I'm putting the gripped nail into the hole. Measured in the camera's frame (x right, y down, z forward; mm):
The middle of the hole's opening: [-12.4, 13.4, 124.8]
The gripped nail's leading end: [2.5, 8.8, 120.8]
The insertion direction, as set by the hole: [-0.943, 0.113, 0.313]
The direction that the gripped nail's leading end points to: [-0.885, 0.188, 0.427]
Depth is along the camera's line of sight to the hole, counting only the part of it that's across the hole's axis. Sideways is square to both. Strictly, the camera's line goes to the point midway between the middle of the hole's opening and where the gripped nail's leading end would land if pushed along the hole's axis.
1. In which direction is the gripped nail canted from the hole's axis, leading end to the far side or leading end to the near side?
Far side
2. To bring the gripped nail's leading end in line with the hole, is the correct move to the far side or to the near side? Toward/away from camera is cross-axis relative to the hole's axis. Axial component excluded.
Near side
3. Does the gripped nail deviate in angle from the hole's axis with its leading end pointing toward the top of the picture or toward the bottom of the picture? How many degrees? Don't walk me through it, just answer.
Down, 4°
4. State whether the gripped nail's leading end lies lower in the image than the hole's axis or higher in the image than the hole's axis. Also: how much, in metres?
Higher, 0.0029 m
